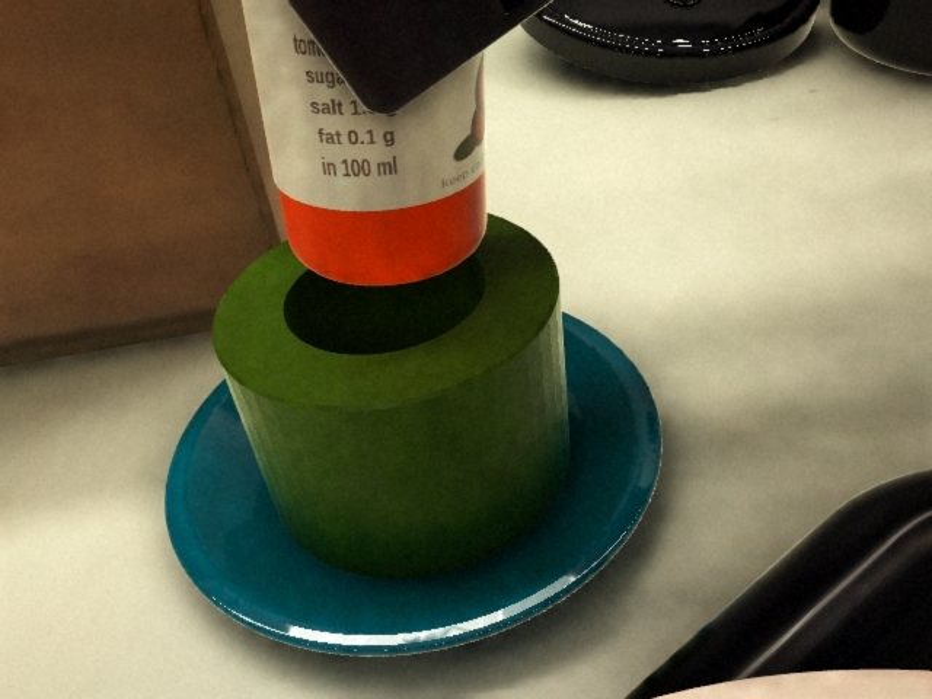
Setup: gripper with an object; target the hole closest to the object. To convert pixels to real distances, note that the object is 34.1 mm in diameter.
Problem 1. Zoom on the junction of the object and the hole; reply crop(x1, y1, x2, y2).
crop(160, 20, 600, 460)
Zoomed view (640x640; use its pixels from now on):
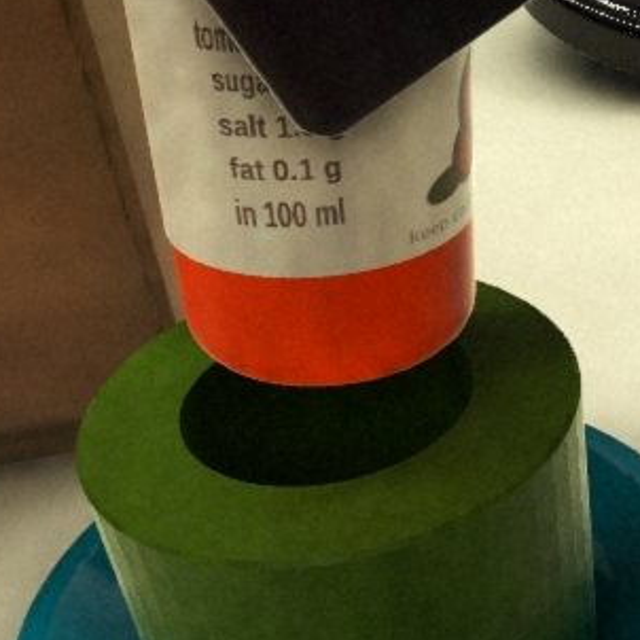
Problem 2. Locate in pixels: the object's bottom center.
(332, 324)
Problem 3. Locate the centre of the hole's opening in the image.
(326, 392)
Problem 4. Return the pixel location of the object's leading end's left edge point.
(195, 340)
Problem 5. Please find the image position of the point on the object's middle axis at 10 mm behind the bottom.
(324, 245)
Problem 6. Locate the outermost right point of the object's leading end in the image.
(465, 308)
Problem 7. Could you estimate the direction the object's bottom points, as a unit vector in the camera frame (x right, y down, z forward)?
[0.04, 0.81, 0.58]
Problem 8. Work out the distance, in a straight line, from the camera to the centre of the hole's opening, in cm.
15.2 cm
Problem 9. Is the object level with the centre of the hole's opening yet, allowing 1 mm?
no
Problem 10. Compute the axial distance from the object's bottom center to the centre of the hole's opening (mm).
8.7
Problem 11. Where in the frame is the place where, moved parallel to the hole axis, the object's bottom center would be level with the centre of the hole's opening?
(344, 385)
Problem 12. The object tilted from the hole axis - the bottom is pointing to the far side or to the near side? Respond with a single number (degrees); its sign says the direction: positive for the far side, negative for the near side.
-2
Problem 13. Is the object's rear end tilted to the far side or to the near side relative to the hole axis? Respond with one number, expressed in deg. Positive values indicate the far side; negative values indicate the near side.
2
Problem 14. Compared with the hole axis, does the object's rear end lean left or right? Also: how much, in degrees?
5° right
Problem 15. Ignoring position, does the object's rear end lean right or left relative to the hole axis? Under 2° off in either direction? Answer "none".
right
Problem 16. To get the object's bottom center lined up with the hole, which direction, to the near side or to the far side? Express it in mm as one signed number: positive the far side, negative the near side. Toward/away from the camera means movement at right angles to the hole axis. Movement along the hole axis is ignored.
-0.8
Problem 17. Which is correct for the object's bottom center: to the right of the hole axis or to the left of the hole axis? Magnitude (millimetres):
2.4 mm right
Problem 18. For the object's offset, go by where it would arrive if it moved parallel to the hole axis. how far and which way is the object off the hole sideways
2.4 mm right
